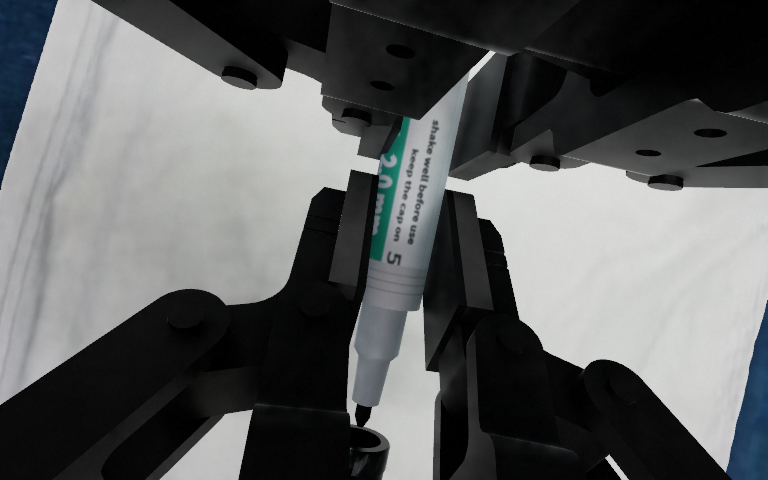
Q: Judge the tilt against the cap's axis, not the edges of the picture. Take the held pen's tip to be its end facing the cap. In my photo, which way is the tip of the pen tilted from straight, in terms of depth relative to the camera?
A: Away from the camera
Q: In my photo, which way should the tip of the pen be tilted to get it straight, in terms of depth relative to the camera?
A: Toward the camera
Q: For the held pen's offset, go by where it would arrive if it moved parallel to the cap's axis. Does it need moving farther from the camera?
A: No.
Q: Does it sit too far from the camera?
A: Yes.
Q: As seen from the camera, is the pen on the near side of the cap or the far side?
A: far
